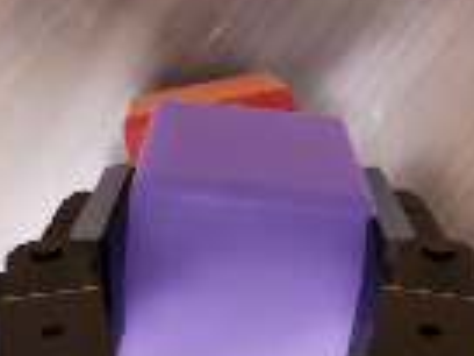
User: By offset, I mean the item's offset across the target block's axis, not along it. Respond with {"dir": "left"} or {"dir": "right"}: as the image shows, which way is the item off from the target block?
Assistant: {"dir": "right"}

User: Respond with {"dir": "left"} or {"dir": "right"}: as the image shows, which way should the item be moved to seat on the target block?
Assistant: {"dir": "left"}

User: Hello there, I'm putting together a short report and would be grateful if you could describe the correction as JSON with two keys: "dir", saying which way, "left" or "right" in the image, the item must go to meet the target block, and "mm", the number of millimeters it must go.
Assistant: {"dir": "left", "mm": 3.0}

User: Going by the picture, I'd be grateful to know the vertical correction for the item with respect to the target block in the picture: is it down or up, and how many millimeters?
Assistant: Down, 2.0 mm

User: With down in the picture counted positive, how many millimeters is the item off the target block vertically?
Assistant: -2.0 mm

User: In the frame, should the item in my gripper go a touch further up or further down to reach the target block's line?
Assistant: down

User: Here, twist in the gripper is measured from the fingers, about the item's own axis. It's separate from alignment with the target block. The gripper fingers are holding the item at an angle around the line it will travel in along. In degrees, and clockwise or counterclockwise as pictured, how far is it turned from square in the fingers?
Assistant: 7 degrees, clockwise

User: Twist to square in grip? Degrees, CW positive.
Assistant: -7°

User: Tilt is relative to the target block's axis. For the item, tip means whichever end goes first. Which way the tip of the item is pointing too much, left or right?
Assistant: It points too much to the right.

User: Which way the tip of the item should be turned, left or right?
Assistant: It should be turned to the left.

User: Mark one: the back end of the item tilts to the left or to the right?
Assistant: left

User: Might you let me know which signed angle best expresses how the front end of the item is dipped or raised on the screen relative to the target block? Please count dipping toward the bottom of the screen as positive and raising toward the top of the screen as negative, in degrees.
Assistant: -12°

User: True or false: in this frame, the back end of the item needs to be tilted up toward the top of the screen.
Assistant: True

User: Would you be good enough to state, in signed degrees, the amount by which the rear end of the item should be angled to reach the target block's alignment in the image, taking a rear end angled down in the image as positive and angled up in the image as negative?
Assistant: -12°

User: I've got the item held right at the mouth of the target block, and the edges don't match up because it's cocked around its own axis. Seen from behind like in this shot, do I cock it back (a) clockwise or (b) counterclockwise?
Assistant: b

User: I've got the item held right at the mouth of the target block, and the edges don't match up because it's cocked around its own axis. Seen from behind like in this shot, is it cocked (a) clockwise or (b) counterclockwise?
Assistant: a

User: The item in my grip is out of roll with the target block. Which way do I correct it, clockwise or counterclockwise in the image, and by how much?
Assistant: Counterclockwise, by 17°.
